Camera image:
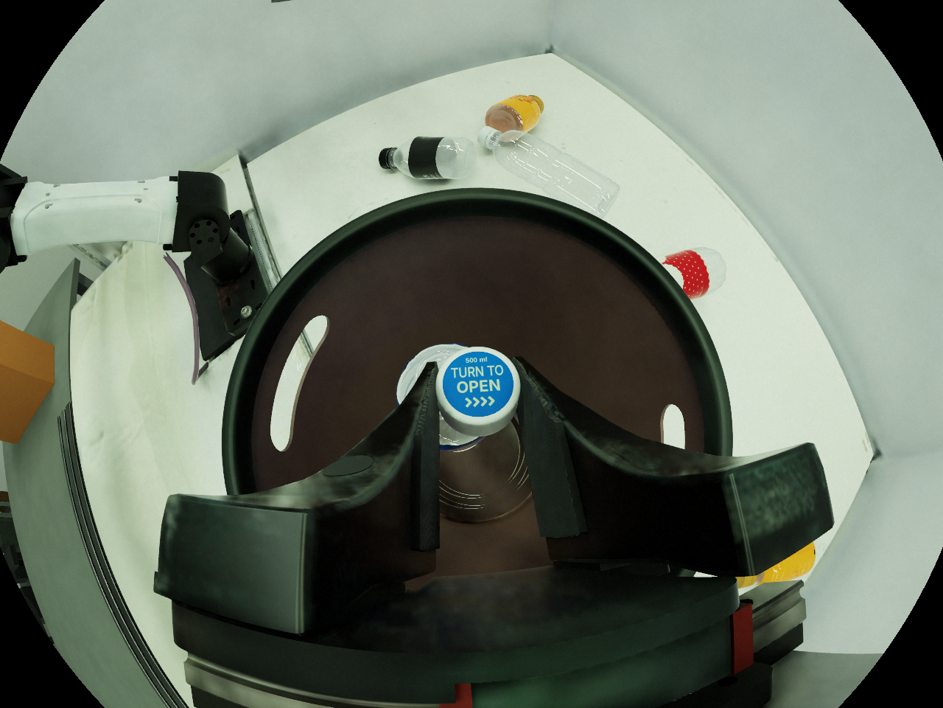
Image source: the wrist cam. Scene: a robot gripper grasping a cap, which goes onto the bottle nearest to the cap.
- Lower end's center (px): (477, 397)
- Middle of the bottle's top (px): (443, 376)
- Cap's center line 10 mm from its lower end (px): (477, 388)
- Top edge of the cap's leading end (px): (477, 361)
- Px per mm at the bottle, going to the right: 2.3

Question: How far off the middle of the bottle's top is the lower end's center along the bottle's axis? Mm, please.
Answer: Unclear when looking along the axis: roughly 6 to 22 mm. A look from the side would settle it.
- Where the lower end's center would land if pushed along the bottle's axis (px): (476, 403)
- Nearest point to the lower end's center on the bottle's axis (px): (440, 368)

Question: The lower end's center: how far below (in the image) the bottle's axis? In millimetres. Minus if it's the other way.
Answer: 11.6

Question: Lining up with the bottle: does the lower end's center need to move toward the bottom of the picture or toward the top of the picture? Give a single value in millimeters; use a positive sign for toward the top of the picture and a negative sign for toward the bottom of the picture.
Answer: 11.6

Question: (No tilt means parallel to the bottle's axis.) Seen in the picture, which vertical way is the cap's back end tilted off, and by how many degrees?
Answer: Up, 10.8°

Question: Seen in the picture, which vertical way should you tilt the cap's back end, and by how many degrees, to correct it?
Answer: Down, 10.8°

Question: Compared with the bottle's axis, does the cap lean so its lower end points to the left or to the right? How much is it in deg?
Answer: 1.0° right

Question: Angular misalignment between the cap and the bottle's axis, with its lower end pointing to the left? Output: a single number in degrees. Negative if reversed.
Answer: -1.0

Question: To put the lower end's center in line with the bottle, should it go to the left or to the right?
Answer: Left

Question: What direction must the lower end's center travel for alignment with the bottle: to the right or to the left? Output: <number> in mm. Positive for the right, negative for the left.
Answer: -14.5
